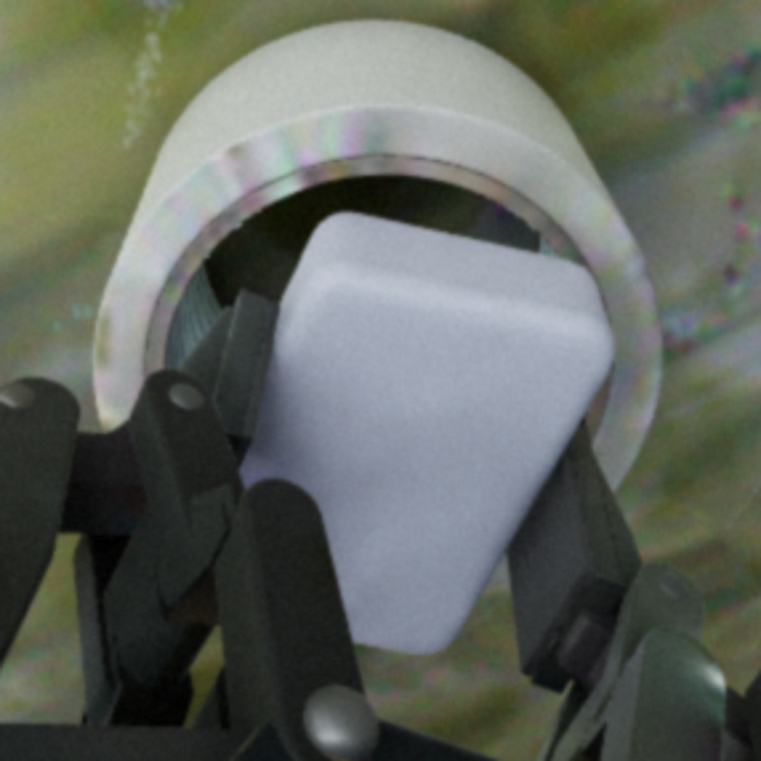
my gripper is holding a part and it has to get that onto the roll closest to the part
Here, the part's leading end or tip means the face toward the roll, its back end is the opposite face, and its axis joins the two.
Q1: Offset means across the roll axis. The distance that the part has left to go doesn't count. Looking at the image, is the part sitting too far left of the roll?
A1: No

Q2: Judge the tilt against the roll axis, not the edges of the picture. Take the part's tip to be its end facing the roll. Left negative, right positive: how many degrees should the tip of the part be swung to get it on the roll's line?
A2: -3°

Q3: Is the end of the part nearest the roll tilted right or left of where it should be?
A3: right

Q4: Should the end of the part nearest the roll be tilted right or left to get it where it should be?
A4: left
